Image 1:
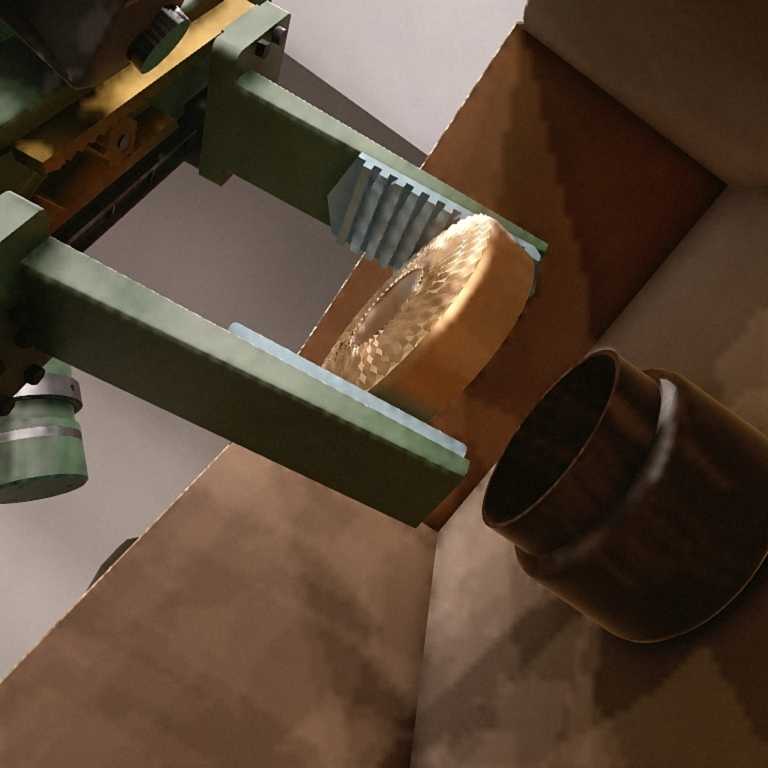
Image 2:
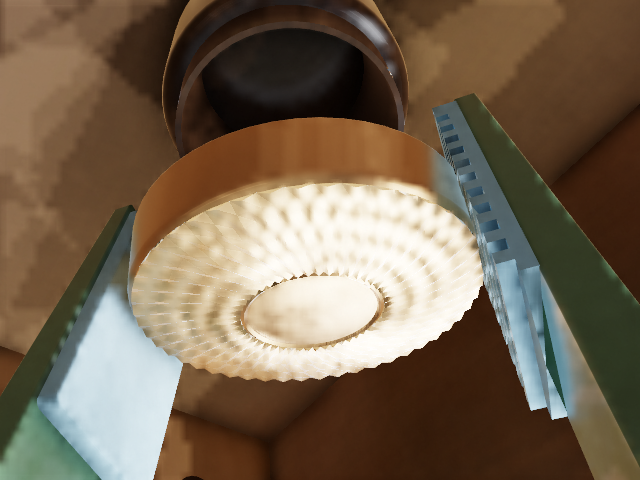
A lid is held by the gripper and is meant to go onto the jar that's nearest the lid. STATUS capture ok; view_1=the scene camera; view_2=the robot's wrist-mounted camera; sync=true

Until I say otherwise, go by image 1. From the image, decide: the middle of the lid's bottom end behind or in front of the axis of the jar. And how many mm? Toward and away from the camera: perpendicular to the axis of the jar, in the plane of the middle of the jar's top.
In front, 3.0 mm

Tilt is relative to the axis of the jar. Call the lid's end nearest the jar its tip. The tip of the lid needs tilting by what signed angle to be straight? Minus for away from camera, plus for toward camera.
+13°

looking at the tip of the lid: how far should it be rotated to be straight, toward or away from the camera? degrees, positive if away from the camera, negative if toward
-13°

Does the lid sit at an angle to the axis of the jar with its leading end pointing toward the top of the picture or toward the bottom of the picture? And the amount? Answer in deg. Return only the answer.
Down, 7°

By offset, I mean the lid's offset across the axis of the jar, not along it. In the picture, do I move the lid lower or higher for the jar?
Move it lower in the picture.

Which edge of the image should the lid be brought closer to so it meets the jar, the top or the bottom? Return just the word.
bottom
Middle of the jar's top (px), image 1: (545, 436)
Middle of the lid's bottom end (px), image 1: (433, 350)
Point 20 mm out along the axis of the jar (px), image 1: (471, 385)
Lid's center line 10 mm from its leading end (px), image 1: (399, 319)
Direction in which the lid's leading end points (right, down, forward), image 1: [0.73, 0.62, 0.29]
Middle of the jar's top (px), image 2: (291, 136)
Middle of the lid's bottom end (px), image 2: (304, 243)
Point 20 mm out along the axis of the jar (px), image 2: (298, 189)
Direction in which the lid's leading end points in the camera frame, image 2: [-0.11, -0.79, 0.61]
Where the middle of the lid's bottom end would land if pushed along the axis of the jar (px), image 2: (292, 151)
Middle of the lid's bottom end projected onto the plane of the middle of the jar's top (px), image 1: (553, 433)
